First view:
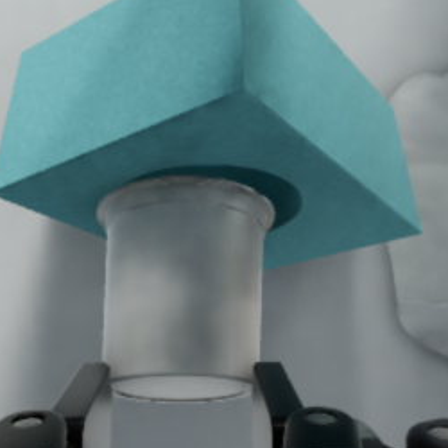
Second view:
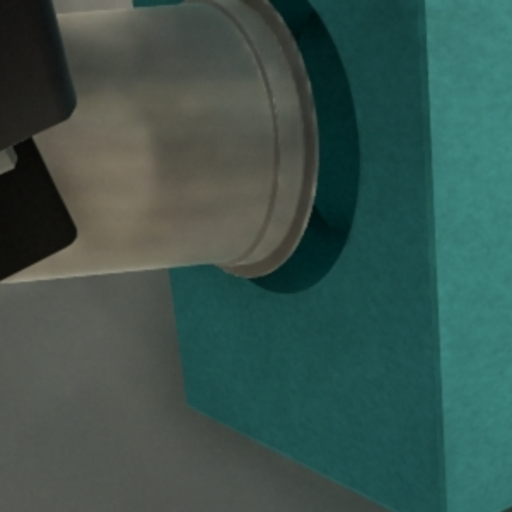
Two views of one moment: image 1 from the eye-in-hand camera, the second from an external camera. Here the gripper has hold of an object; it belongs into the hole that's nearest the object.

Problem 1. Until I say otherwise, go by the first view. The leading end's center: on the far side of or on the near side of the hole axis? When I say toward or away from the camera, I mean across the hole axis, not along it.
far side

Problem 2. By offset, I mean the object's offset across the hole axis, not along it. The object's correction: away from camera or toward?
Toward the camera.

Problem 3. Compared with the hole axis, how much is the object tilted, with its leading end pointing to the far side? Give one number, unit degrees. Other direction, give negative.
2.0

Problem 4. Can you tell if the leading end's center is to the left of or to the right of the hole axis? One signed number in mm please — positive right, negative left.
-5.8

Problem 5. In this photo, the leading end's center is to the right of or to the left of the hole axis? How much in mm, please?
left, 5.8 mm

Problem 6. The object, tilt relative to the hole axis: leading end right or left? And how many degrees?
right, 1.0°
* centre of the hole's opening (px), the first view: [206, 208]
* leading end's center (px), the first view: [186, 216]
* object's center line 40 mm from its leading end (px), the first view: [181, 372]
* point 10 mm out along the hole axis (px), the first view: [207, 242]
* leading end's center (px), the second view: [230, 134]
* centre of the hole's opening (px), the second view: [257, 139]
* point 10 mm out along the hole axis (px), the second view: [206, 146]
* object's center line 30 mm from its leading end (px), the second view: [66, 149]
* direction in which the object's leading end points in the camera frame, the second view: [0.78, -0.21, 0.59]
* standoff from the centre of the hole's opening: 1.0 mm
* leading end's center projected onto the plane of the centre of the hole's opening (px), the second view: [235, 134]
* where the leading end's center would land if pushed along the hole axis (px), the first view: [186, 213]
